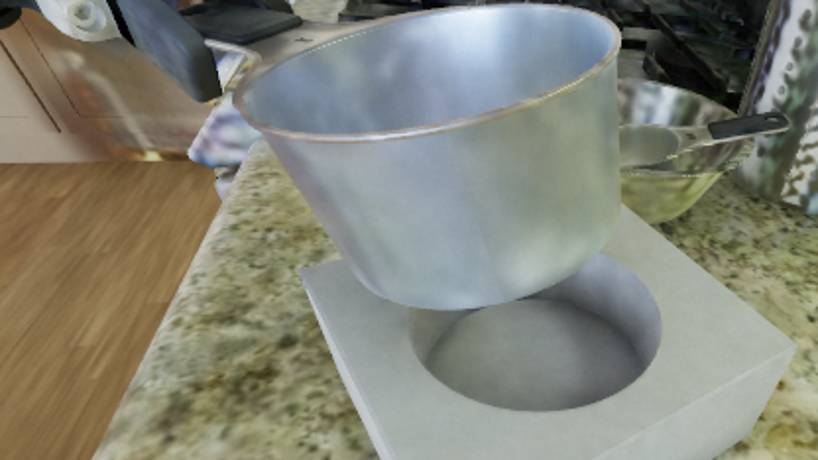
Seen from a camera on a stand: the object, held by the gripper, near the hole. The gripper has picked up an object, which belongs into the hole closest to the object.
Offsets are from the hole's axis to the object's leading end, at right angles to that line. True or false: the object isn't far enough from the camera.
False
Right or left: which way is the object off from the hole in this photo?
It's off to the left.
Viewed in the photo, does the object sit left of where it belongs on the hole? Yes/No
Yes
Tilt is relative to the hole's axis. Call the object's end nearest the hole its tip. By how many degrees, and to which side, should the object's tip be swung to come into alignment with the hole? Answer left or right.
12.3 degrees, left
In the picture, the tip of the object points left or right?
right
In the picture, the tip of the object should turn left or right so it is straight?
left
